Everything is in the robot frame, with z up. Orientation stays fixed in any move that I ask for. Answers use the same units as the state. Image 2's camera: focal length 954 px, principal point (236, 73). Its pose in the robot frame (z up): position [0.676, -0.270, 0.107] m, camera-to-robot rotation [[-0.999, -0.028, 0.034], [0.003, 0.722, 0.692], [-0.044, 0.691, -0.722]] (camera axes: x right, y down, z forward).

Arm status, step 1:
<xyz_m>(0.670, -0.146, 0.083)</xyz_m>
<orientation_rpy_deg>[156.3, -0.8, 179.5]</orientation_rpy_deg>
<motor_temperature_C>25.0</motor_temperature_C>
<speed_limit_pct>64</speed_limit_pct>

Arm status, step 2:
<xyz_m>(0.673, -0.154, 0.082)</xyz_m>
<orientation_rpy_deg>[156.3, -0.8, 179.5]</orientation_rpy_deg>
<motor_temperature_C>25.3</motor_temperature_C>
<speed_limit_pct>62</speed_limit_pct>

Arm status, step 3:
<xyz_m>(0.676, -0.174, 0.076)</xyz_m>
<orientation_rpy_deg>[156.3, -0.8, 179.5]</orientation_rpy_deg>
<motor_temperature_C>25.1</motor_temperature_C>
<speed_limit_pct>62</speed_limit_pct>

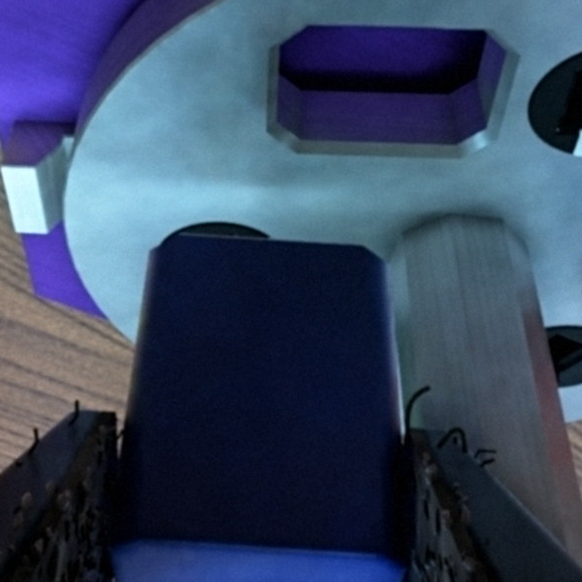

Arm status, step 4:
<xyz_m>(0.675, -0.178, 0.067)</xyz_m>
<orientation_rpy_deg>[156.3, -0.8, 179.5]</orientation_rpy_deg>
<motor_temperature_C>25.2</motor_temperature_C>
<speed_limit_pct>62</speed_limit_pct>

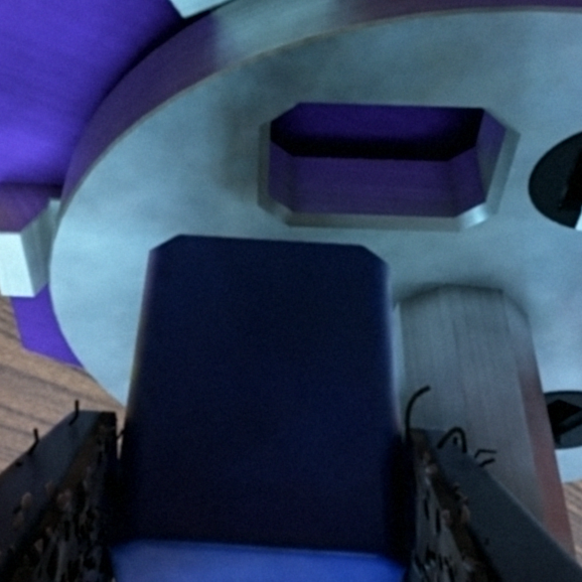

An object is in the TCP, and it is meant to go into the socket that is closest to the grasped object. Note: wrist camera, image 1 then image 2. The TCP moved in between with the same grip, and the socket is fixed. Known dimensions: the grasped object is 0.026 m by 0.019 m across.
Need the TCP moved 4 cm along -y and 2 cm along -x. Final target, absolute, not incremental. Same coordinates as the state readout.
(0.655, -0.218, 0.067)
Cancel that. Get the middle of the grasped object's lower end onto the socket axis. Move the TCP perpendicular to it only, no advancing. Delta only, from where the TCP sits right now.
(-0.013, -0.005, 0.000)
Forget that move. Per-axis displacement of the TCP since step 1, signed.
(0.005, -0.032, -0.016)
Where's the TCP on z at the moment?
0.067 m
